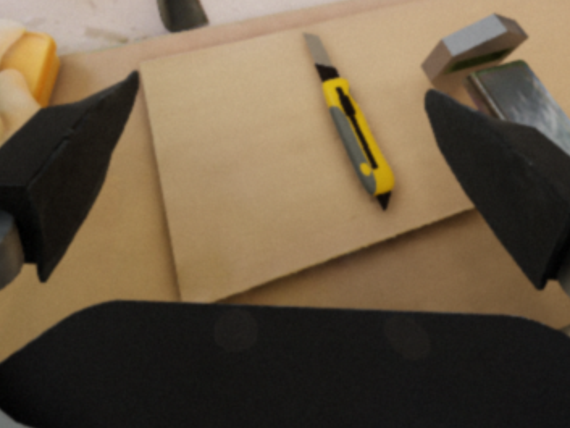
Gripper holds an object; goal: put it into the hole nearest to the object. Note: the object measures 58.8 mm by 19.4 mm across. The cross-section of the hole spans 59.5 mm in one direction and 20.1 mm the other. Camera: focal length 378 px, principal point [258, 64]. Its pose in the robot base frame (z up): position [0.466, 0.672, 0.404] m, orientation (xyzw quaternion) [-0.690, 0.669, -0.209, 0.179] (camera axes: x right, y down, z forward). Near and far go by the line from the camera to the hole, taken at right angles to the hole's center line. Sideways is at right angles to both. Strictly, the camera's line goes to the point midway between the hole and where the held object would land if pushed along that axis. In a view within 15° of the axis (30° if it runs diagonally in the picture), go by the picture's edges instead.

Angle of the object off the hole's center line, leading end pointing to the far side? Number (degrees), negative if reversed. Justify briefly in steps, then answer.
If it were straight, the object would be seen about 75° from end-on
It's seen about 76° from end-on
Its rear end leans 76 - 75 = 1° to the far side, so its leading end points to the near side
Final answer: -1

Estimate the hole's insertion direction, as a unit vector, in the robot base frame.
[0.95, 0.31, 0.00]

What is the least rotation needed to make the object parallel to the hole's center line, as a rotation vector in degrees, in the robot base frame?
[0, 1, 0]

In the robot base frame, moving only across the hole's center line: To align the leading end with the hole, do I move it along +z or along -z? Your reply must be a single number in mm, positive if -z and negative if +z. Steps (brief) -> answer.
Move right ≈ -4.5 mm, along [0.22, -0.70, 0.68]
Move to the far side ≈ 4.9 mm, along [0.21, -0.65, -0.73]
z: -4.5 × 0.68 + 4.9 × -0.73 = -6.6 mm
Final answer: 6.6

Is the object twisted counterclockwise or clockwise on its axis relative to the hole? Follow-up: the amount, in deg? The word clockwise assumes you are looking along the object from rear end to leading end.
Clockwise, 1°
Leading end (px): [491, 69]
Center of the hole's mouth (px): [478, 60]
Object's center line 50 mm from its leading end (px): [525, 118]
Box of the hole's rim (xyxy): [446, 48, 510, 73]
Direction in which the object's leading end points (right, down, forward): [-0.30, -0.83, 0.48]
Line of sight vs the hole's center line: 73°
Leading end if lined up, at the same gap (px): [487, 73]
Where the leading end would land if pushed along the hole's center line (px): [482, 57]
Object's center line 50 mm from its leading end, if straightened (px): [525, 117]
